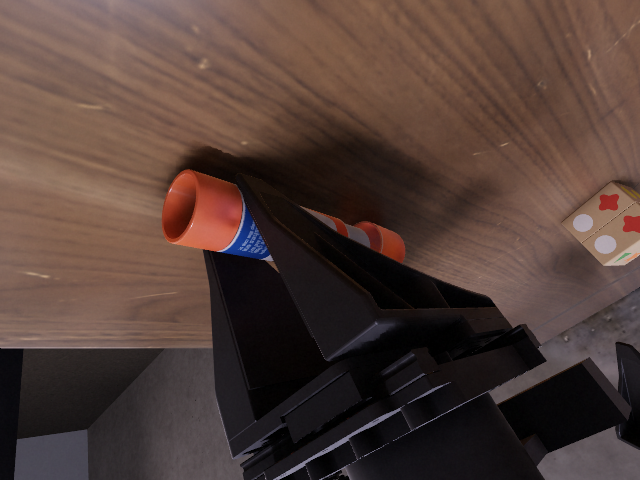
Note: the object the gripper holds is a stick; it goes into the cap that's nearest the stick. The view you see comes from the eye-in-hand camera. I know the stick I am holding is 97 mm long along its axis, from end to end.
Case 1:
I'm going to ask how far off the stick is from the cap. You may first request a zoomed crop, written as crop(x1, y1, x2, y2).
crop(190, 130, 450, 390)
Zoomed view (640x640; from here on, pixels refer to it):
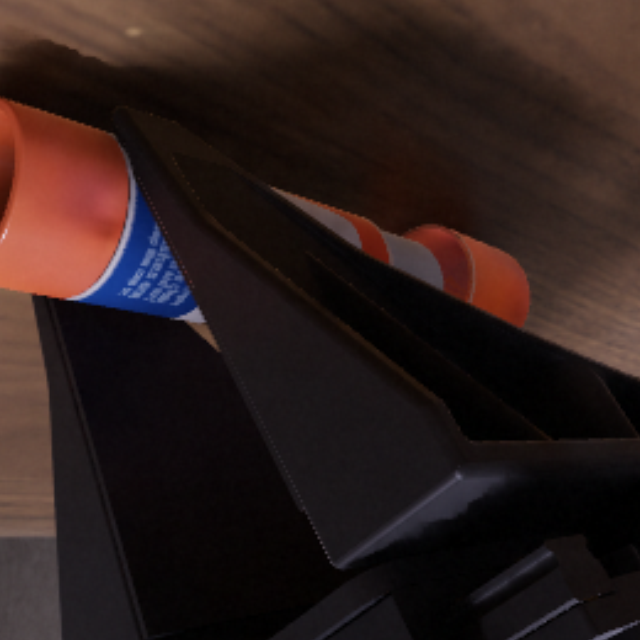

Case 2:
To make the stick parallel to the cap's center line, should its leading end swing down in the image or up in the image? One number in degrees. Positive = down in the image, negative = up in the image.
+1.4

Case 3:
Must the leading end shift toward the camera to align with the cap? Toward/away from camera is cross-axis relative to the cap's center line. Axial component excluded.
No

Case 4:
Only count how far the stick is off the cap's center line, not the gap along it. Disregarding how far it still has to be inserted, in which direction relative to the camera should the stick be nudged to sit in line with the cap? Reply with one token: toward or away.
away

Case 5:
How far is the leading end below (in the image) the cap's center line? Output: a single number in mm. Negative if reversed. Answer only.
+3.9

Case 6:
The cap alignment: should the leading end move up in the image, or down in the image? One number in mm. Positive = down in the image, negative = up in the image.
-3.9

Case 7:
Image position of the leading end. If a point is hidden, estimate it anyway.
(398, 295)

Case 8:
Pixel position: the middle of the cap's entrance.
(421, 283)

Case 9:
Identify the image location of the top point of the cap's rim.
(438, 229)

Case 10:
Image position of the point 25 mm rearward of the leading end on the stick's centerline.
(318, 274)

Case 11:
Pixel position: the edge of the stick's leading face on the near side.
(441, 308)

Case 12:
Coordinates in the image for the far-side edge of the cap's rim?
(380, 271)

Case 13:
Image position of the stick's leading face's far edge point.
(359, 282)

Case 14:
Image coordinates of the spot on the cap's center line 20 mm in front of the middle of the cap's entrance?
(364, 265)

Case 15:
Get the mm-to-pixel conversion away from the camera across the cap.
3.5

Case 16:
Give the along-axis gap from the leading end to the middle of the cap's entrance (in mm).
9.9

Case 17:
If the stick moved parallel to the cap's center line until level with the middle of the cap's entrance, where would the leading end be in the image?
(425, 303)

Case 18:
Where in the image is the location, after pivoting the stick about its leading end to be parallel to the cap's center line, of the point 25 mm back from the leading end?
(319, 272)
